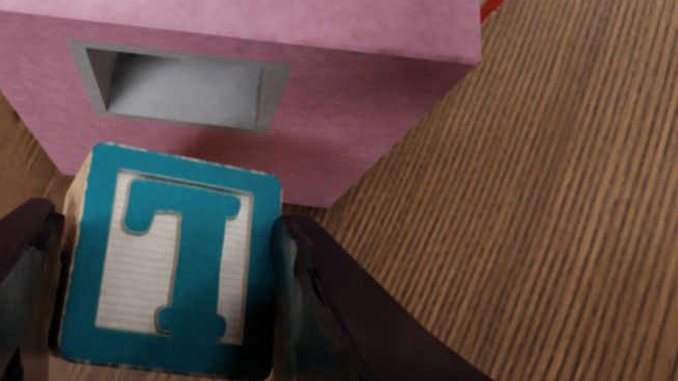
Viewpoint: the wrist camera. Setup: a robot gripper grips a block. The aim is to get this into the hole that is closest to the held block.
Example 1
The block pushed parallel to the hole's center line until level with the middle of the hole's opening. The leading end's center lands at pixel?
(179, 85)
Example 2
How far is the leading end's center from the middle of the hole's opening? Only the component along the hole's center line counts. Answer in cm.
1.75 cm
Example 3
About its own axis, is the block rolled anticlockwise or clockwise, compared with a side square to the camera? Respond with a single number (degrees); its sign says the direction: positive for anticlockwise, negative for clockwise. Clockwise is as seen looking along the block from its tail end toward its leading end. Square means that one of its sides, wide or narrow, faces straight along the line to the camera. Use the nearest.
-13
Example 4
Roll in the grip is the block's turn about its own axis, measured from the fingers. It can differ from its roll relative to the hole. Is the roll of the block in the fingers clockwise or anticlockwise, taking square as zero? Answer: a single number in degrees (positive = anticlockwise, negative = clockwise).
-15
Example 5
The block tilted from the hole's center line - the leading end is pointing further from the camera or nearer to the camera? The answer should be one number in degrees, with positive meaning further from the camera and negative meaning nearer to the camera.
1
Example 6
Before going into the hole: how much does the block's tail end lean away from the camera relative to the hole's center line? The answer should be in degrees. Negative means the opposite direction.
-1
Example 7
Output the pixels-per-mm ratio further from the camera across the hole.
2.0
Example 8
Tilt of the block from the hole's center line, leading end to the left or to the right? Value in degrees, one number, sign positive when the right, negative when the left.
-1
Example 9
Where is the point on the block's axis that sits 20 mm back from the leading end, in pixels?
(151, 299)
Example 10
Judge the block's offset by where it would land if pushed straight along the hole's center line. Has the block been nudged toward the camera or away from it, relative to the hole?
Toward it
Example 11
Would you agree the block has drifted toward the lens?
Yes
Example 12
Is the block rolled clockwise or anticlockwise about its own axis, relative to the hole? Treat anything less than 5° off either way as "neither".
Clockwise
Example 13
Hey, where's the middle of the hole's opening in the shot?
(179, 93)
